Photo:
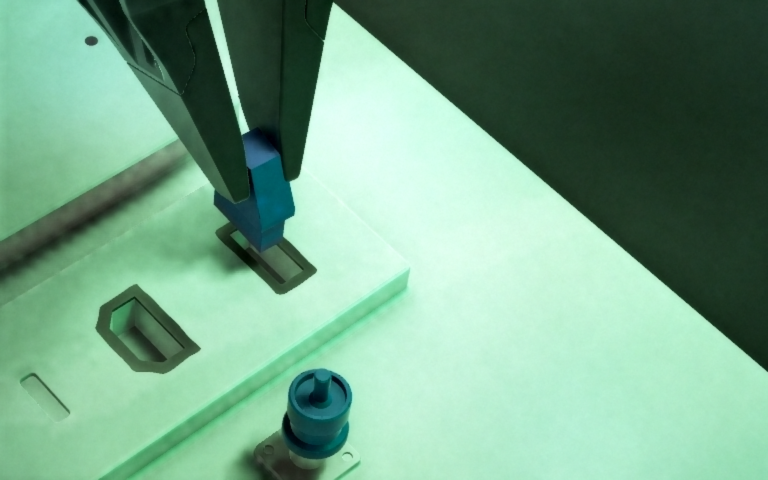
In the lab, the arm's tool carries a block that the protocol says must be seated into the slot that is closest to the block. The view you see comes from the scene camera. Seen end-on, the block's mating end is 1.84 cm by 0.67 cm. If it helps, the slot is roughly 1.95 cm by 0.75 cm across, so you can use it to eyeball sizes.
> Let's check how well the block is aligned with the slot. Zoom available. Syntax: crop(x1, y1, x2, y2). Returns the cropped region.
crop(150, 90, 380, 320)
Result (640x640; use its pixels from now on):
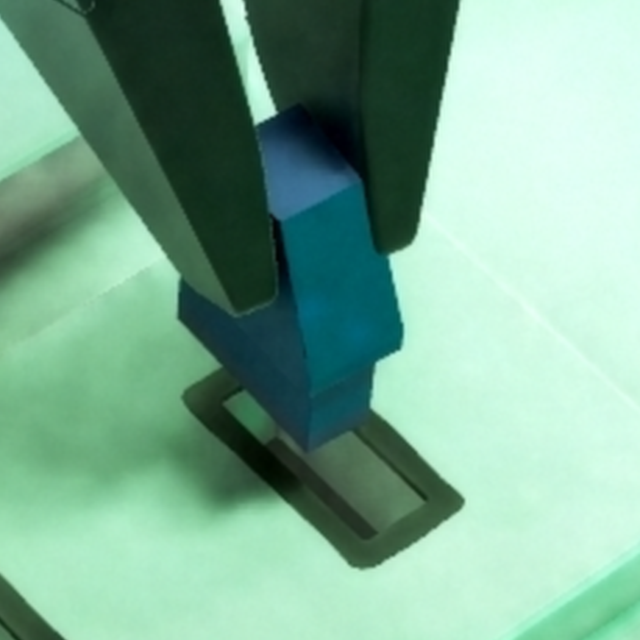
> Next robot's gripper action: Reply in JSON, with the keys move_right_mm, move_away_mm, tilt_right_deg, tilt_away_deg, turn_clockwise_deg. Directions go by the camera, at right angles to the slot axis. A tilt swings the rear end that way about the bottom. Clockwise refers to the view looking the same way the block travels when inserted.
{"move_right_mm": 4.8, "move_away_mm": -2.6, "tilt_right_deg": 0, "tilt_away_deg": -1, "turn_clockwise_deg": -3}
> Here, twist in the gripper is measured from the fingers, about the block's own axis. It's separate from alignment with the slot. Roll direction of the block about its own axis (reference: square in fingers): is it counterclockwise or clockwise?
Counterclockwise
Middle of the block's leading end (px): x=272, y=368
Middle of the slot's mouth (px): x=323, y=449
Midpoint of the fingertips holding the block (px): x=305, y=260
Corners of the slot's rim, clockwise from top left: x=216, y=400, x=283, y=358, x=432, y=499, x=364, y=543
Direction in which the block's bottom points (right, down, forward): [-0.11, 0.64, 0.76]
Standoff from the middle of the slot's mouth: 7.1 mm
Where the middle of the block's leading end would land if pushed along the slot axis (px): x=268, y=420
